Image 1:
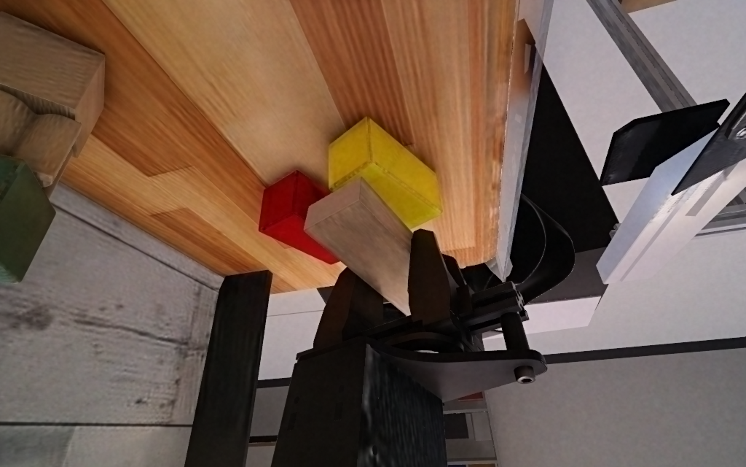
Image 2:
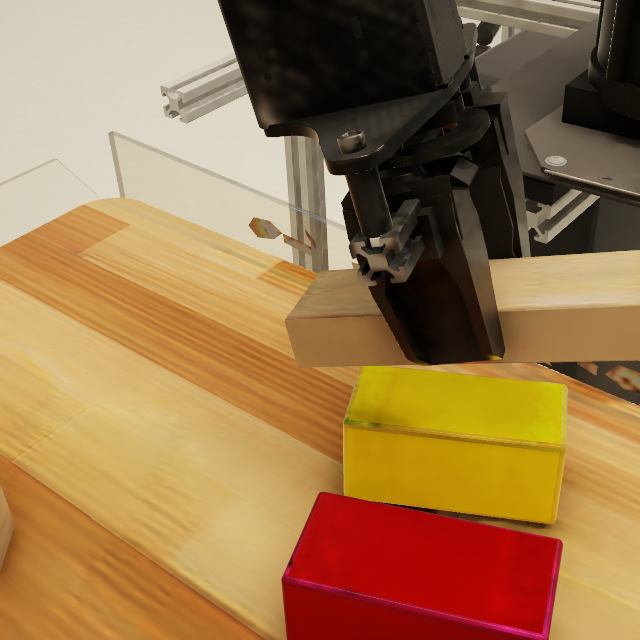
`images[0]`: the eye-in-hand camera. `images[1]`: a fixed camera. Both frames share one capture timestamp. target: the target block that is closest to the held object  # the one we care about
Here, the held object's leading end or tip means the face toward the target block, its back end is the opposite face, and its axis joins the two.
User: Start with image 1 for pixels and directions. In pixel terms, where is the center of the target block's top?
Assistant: [389, 203]

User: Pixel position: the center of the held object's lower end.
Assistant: [393, 250]

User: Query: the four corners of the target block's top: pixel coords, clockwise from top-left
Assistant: [326, 190], [370, 161], [444, 215], [403, 234]

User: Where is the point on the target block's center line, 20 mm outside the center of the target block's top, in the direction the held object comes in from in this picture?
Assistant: [392, 237]

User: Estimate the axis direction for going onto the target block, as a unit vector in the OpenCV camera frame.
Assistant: [-0.04, -0.86, 0.50]

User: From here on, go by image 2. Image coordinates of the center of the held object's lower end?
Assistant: [472, 336]

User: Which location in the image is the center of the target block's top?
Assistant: [457, 401]

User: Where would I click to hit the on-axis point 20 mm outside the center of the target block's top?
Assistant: [460, 344]

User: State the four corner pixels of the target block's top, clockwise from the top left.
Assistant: [360, 360], [568, 381], [567, 449], [341, 423]

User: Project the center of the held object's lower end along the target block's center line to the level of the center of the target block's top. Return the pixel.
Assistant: [468, 408]

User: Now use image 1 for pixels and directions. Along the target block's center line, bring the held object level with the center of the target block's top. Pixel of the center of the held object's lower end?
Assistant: [390, 207]

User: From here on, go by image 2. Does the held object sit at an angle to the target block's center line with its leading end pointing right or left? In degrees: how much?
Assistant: 12 degrees right

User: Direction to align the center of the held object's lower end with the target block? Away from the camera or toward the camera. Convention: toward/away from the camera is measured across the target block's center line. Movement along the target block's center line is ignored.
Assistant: Away

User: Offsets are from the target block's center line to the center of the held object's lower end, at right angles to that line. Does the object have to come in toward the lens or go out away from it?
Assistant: out

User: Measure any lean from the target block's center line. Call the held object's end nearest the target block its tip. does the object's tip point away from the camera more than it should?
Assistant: no

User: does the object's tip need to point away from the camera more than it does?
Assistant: yes

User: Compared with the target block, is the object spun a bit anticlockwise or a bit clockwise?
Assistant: clockwise

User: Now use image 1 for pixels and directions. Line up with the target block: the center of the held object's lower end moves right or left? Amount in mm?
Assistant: 0.0 mm
